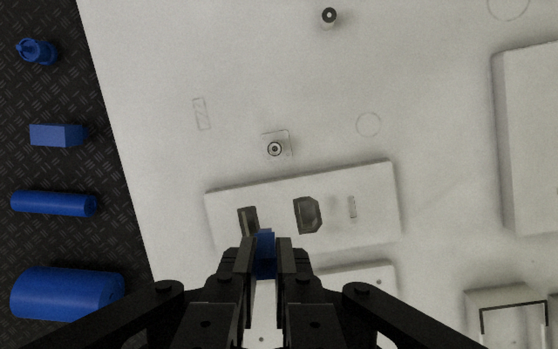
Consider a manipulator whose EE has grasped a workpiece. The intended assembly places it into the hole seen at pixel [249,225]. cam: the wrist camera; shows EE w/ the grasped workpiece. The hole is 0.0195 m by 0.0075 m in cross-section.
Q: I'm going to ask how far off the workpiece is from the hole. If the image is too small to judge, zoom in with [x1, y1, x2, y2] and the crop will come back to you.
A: [210, 170, 330, 290]
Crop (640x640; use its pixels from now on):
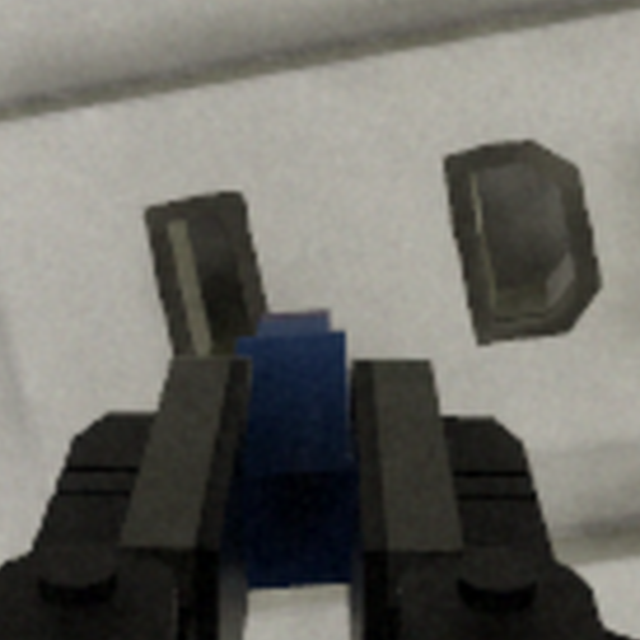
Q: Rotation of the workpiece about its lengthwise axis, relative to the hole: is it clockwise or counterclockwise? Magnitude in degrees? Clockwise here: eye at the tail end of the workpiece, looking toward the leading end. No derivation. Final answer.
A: 6.3° clockwise
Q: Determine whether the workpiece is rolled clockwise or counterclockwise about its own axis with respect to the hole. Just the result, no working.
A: clockwise
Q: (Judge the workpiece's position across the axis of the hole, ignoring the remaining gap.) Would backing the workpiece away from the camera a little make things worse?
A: No
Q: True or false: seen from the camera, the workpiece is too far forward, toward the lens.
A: True
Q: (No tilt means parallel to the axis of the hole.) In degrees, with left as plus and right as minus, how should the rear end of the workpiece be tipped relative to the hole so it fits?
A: +4.1°
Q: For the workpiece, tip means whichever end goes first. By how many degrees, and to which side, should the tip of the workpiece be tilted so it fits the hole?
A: 4.1° to the right
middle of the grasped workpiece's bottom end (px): (303, 404)
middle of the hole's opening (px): (212, 296)
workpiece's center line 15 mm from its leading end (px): (300, 472)
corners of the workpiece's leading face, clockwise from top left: (259, 314), (329, 308), (346, 493), (277, 499)
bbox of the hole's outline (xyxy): [168, 213, 256, 374]
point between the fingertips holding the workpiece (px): (299, 501)
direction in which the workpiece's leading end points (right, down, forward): [-0.02, -0.17, 0.98]
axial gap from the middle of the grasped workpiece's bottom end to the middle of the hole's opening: 42 mm
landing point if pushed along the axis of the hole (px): (337, 263)
